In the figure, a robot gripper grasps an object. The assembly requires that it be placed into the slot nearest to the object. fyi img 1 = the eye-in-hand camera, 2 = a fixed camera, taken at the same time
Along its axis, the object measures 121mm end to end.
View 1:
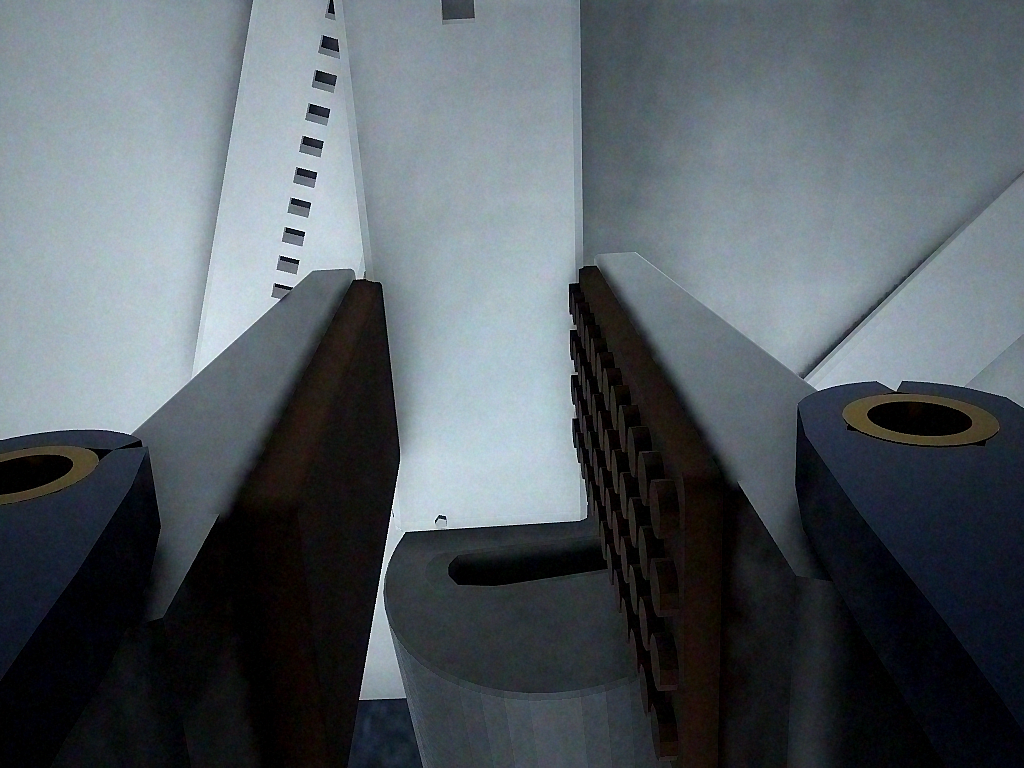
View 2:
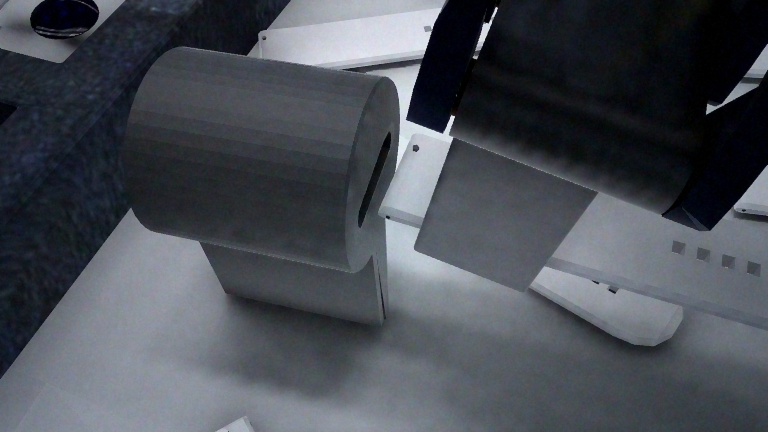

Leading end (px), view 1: (491, 522)
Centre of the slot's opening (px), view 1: (550, 561)
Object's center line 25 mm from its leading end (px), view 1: (478, 320)
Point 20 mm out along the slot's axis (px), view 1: (532, 410)
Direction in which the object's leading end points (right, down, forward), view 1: [0.04, 0.89, 0.45]
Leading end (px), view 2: (396, 172)
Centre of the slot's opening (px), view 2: (375, 176)
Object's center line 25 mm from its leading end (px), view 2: (518, 207)
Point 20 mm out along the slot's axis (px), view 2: (479, 194)
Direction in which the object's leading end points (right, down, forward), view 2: [-0.94, -0.28, 0.18]
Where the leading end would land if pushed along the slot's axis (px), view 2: (385, 170)
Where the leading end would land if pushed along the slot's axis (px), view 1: (493, 537)
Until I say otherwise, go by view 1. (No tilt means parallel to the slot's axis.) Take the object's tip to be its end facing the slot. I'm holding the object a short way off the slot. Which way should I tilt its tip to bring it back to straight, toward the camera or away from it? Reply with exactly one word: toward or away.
away
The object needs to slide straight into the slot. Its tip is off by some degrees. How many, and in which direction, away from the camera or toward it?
4 degrees, toward the camera.
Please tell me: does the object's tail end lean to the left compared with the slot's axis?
No
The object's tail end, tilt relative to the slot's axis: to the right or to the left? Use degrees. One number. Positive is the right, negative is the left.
4
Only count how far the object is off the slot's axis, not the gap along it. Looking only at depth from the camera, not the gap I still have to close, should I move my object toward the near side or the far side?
Toward the near side.
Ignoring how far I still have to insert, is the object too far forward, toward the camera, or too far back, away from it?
It's too far back.
